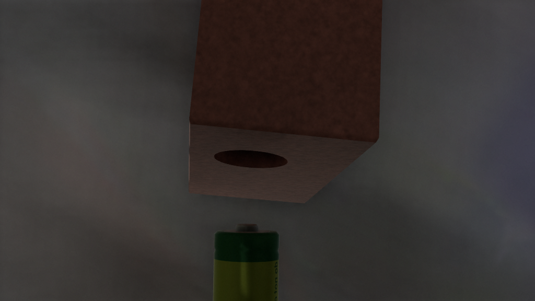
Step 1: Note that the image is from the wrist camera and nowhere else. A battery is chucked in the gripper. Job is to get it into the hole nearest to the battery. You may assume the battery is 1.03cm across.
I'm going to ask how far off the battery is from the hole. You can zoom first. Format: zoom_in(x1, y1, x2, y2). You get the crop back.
zoom_in(150, 101, 350, 301)
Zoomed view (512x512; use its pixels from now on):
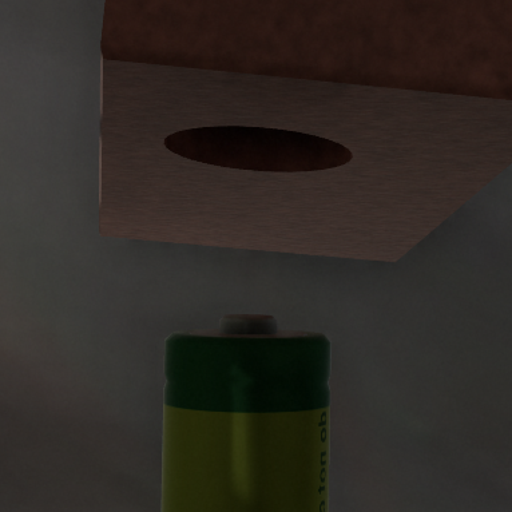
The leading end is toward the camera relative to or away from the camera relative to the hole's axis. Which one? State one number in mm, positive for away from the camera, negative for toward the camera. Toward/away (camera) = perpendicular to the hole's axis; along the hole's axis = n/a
5
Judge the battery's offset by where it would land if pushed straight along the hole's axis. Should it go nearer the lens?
Yes
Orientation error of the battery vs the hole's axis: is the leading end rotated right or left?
left
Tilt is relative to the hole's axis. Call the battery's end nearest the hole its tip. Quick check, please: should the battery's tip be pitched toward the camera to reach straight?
No
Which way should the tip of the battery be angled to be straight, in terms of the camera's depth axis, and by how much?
Away from the camera, 11°
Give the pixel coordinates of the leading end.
(248, 315)
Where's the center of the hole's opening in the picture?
(258, 150)
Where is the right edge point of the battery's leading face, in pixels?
(330, 316)
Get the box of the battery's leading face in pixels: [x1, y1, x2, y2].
[165, 311, 330, 320]
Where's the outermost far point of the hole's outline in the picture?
(256, 170)
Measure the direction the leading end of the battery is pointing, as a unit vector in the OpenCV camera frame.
[0.02, -1.00, 0.06]
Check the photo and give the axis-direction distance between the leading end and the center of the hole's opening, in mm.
9 mm
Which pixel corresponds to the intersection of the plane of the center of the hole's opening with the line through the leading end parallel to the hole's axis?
(259, 167)
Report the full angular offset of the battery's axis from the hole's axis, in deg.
11°
